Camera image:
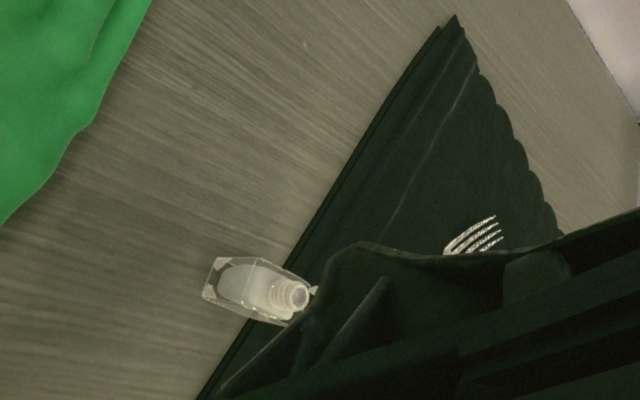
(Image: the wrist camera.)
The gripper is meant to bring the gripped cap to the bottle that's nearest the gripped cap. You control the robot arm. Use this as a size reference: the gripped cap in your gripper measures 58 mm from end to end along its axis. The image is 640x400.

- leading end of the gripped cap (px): [311, 290]
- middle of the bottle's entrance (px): [299, 297]
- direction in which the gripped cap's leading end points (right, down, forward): [-0.55, 0.09, 0.83]
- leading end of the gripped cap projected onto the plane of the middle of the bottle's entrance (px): [308, 289]
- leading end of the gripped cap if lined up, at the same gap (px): [302, 297]
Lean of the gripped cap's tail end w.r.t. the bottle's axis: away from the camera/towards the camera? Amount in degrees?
Hard to tell from this view: somewhere between 29° towards and 4° away. A closer look or another angle would help.
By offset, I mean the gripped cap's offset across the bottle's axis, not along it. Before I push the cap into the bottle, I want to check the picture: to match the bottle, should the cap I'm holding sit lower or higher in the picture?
lower
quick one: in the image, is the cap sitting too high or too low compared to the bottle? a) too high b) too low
a
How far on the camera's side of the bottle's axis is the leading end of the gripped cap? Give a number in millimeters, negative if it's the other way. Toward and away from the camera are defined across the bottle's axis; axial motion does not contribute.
-4
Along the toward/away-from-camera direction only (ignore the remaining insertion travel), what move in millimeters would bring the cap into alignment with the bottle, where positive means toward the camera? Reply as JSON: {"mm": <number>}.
{"mm": 4}
